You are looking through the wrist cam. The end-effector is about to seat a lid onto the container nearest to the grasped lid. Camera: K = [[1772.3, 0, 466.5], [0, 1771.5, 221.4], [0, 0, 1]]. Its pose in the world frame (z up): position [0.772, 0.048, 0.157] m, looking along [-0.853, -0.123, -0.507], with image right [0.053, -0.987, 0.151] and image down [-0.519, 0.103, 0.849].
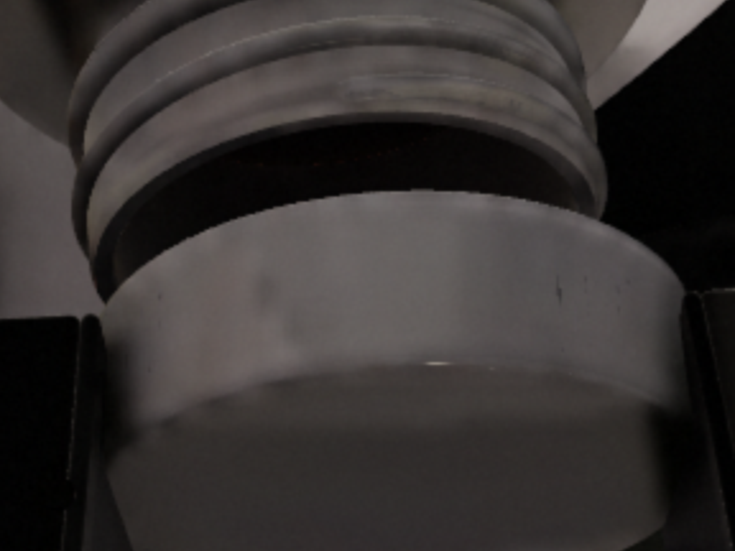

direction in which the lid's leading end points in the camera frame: [-0.07, -0.86, 0.51]
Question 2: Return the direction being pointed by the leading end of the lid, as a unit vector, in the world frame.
[0.00, -0.08, -1.00]
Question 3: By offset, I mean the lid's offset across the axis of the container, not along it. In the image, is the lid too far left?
No
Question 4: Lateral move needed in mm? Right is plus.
-2.1 mm
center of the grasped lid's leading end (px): [395, 345]
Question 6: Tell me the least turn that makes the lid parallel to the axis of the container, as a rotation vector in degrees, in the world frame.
[5, 0, 0]
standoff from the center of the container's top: 6.1 mm
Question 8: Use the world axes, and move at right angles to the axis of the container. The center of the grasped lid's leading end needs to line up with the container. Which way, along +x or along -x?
+x
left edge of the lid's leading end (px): [100, 366]
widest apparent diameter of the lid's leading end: 596 px
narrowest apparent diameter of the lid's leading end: 272 px
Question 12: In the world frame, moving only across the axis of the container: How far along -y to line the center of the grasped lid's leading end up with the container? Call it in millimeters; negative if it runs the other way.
-2.3
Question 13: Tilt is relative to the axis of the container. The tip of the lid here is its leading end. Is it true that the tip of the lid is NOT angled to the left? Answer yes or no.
yes
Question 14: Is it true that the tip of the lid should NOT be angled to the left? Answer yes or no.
no
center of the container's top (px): [350, 254]
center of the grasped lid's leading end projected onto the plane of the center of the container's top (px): [383, 266]
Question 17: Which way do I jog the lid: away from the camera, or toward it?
toward
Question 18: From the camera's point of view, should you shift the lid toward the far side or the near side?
The near side
